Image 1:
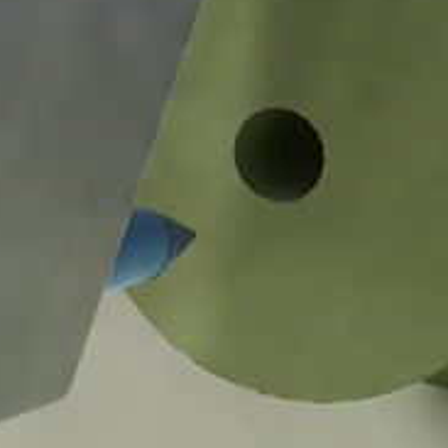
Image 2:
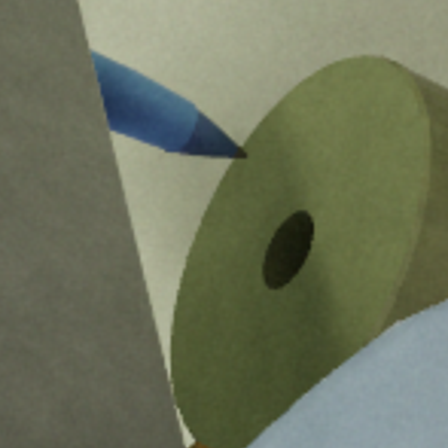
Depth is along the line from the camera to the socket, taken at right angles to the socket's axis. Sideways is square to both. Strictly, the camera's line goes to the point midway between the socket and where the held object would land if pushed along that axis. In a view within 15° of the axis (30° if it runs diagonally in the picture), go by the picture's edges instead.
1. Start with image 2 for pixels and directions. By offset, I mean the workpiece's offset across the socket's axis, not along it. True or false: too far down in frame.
False
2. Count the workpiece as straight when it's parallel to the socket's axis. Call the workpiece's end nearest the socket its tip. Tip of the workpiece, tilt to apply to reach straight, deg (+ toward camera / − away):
5°
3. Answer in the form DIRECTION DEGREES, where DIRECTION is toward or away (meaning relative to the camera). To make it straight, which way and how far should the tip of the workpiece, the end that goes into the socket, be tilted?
toward 5
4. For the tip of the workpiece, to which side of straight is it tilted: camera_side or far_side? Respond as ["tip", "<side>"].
["tip", "far_side"]
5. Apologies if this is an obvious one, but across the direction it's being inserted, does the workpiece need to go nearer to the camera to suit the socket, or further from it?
nearer
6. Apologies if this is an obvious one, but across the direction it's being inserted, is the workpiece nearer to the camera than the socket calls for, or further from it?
further
